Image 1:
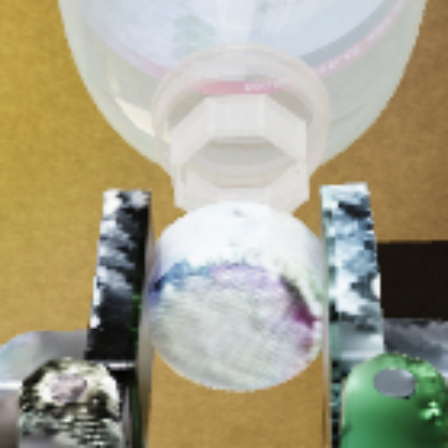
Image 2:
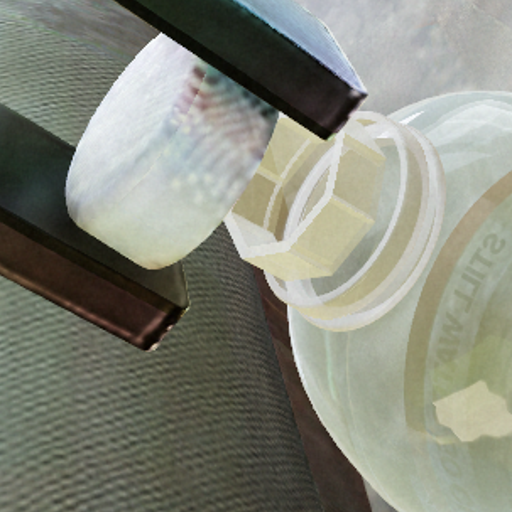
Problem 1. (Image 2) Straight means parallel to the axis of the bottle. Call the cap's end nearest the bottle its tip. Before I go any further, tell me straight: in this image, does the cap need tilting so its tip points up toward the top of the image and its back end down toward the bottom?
Yes
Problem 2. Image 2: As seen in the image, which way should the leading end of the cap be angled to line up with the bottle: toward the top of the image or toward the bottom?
top
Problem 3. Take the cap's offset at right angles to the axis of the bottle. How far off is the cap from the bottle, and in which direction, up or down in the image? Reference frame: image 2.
2.5 mm down
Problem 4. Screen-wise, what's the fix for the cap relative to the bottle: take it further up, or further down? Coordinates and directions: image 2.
Take it further up on the screen.
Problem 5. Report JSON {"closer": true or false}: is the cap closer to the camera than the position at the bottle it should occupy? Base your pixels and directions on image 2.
{"closer": true}
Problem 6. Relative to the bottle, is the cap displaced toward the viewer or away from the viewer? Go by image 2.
Toward the viewer
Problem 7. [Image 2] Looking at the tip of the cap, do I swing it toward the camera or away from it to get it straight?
Away
